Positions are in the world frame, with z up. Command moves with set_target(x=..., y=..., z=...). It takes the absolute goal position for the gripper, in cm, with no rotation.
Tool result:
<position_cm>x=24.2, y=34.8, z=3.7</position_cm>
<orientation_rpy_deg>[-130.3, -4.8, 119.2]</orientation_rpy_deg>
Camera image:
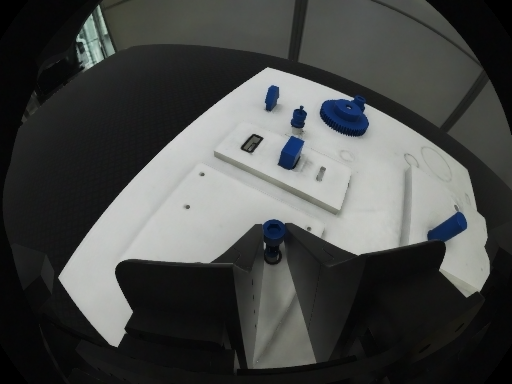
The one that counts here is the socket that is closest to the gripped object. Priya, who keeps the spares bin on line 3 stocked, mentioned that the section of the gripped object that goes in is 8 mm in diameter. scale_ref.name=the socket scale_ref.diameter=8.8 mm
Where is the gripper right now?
x=24.2, y=34.8, z=3.7
